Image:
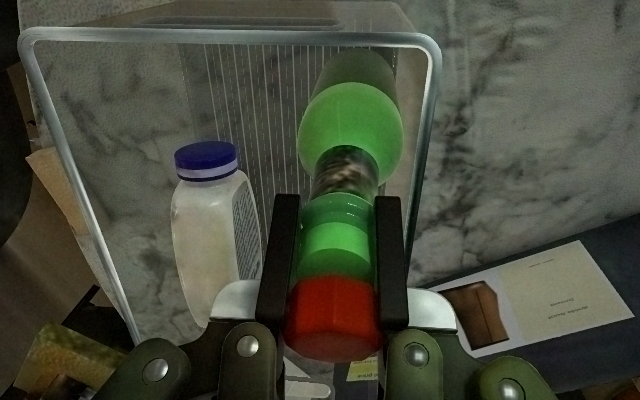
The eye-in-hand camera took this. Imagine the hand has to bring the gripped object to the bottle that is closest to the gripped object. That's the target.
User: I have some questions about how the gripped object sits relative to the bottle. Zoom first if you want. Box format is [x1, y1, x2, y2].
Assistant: [240, 210, 410, 380]
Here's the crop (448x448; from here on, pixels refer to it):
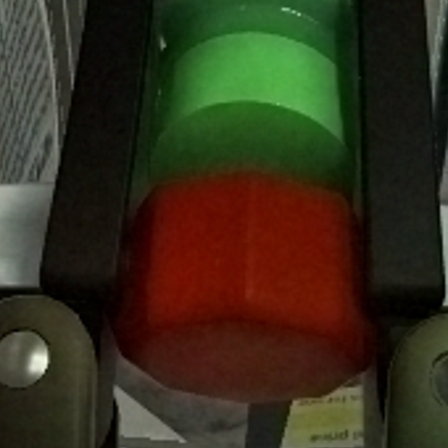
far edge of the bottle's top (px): (243, 257)
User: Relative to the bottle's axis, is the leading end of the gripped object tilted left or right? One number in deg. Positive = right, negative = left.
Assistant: -4
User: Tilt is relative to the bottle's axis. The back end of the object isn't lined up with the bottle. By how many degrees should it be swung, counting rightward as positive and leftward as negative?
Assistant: -4°
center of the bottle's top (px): (251, 183)
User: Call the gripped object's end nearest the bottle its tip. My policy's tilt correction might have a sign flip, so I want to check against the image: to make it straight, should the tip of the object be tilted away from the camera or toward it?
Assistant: The tip should be tilted away from the camera.
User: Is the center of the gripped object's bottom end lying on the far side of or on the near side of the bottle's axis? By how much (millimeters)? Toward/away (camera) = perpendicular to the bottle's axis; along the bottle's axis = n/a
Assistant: far side, 2.7 mm
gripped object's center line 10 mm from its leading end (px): (244, 328)
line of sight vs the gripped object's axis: 64°
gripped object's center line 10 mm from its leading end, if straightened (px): (239, 310)
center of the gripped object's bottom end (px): (247, 231)
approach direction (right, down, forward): [0.11, -0.53, 0.84]
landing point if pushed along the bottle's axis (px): (251, 202)
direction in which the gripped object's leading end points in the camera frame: [0.06, -0.76, 0.65]
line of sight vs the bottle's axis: 44°
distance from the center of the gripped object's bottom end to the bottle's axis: 2.7 mm
